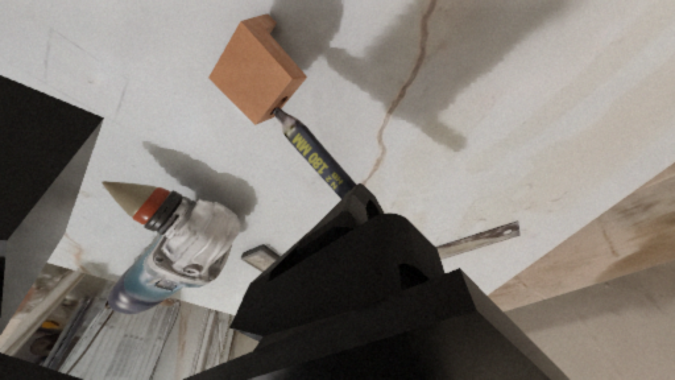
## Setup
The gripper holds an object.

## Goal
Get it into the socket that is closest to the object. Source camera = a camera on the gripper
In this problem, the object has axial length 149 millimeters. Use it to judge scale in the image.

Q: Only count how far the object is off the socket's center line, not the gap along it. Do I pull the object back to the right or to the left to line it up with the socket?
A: right
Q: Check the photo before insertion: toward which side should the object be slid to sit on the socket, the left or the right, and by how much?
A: The right, 3.0 mm
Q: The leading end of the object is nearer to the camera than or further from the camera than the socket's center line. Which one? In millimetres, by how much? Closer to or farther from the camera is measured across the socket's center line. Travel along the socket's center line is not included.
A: Unclear from this view: probably between 5.0 mm nearer and 10.0 mm further. A closer look or another angle would help.
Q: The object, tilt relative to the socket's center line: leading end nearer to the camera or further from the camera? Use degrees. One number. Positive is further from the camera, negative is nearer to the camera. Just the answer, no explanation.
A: 4
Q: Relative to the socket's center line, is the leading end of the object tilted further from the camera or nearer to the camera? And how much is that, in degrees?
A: Further, 4°
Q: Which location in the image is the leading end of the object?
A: (275, 109)
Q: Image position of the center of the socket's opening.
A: (278, 105)
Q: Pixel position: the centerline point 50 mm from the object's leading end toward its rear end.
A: (333, 174)
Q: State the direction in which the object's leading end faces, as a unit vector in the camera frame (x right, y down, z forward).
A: [-0.66, -0.74, -0.15]
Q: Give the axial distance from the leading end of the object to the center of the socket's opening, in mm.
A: 0.9 mm
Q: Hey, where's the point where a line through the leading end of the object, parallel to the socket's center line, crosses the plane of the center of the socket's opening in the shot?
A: (274, 108)
